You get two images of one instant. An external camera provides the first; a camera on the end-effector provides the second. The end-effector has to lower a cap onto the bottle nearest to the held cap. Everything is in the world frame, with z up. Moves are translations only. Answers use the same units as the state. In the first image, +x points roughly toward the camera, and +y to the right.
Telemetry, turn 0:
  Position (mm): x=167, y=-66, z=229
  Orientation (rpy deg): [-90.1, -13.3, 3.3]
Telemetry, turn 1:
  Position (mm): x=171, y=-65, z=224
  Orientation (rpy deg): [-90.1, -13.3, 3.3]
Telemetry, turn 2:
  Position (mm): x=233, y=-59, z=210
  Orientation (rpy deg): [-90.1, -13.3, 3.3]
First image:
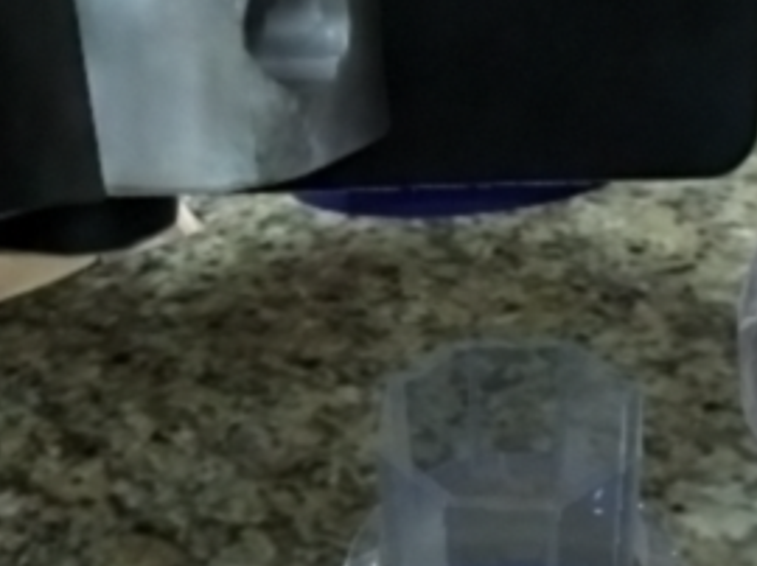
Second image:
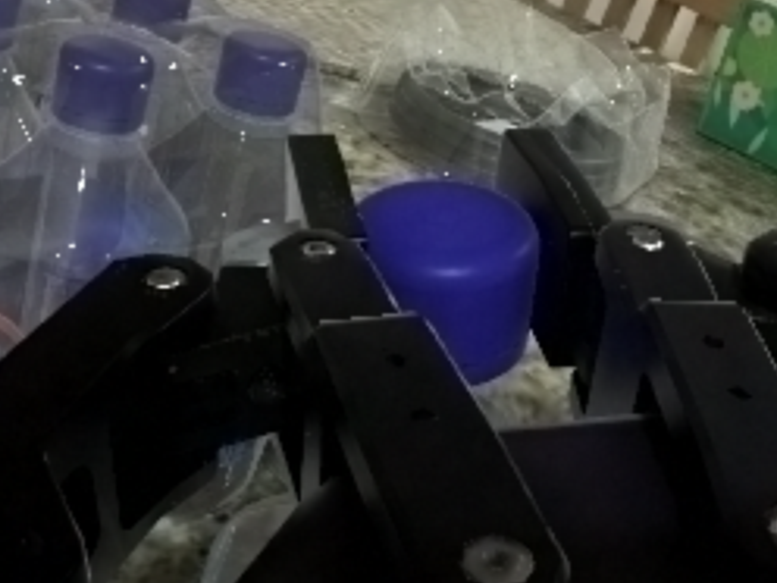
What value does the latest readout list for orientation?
[-90.1, -13.3, 3.3]
